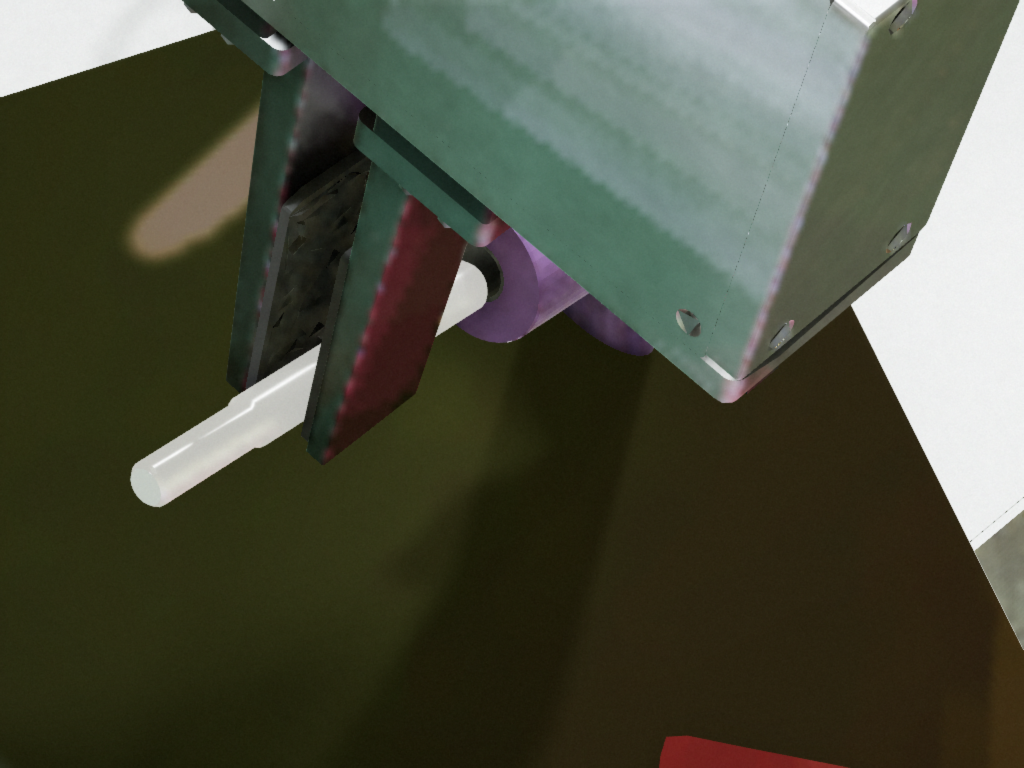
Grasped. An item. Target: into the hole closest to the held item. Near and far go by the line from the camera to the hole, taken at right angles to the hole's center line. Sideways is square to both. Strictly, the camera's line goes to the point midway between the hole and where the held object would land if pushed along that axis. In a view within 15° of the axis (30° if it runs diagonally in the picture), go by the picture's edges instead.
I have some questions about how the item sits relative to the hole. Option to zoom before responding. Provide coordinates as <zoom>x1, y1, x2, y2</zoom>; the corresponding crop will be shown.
<zoom>400, 230, 520, 350</zoom>
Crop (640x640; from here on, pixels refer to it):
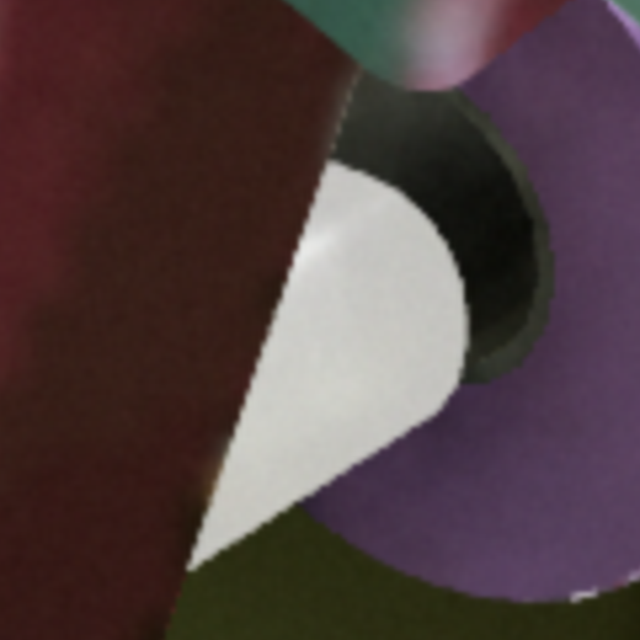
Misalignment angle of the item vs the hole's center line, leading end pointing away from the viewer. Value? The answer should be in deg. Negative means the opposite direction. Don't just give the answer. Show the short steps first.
If it were straight, the item would be seen about 48° from end-on
It's seen about 48° from end-on
Its tail end leans 48 - 48 = 0°
Final answer: 0
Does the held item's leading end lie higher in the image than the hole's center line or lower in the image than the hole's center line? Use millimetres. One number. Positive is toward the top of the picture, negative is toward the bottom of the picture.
-1.1
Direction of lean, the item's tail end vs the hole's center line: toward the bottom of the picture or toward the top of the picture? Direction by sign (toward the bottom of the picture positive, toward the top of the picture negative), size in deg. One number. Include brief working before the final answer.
Leading end at [376, 279]
10 mm back along its center line: [184, 399]
If it were straight, that would be at [185, 400]
The difference has a component of 0.7 px toward the top of the picture
At about 30.51 px/mm, that's 0.7 / 30.51 = 0.0 mm
Its tail end leans asin(0.0 / 10) = 0° that way
Final answer: 0
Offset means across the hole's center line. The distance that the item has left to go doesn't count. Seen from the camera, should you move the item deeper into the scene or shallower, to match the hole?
Shallower
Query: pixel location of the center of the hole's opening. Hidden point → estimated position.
[411, 218]
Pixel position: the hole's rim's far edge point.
[320, 276]
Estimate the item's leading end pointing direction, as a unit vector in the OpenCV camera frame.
[0.62, -0.41, 0.67]
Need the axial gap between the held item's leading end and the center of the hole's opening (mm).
1.5 mm
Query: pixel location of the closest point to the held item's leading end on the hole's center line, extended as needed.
[383, 237]
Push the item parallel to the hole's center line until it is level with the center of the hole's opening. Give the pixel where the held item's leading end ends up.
[404, 261]
